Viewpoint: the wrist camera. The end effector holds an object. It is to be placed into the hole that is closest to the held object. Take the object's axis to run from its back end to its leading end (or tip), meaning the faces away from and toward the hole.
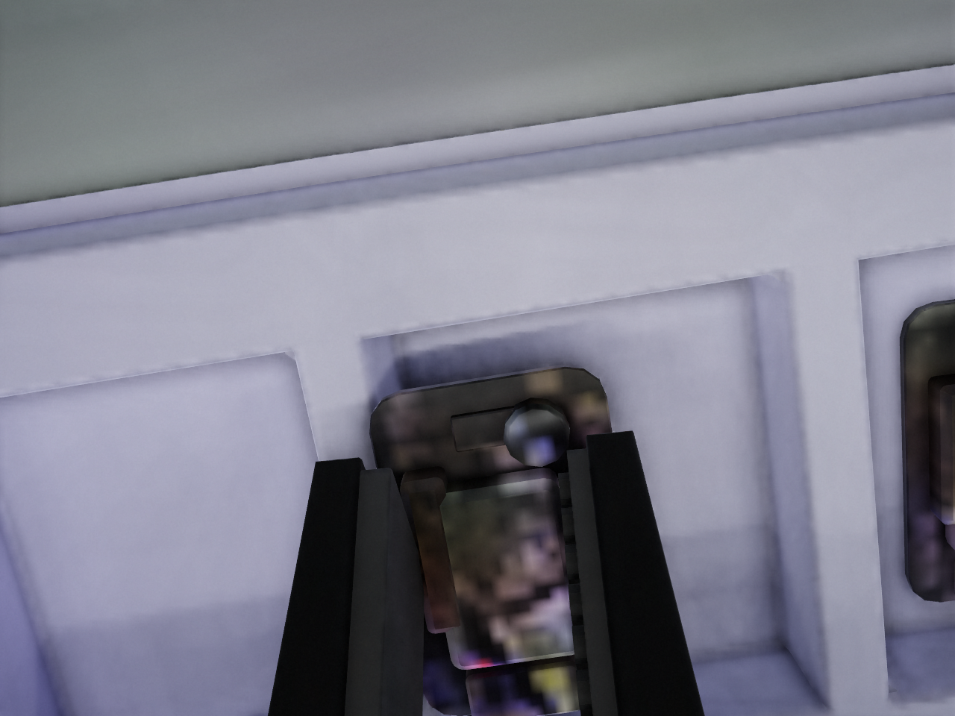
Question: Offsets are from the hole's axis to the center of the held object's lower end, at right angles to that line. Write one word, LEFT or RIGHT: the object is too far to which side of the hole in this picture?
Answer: LEFT
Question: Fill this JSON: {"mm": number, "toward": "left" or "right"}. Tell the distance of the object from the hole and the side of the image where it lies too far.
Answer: {"mm": 10.9, "toward": "left"}
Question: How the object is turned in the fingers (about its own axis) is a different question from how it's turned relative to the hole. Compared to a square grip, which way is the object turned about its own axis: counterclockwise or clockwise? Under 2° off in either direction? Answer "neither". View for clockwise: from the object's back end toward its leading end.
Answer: counterclockwise
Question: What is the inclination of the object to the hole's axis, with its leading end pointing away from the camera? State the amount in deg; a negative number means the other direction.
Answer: 3
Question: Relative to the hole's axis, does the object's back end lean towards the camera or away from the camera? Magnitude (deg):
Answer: 3° towards
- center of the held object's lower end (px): (510, 544)
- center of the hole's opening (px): (605, 534)
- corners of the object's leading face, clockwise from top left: (363, 395), (600, 358), (649, 684), (428, 715)
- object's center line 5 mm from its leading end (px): (510, 563)
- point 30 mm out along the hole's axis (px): (639, 684)
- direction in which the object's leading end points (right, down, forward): [0.03, -0.23, 0.97]
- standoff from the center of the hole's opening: 0.24 cm
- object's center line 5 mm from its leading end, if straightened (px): (511, 565)
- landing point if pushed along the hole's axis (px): (510, 535)
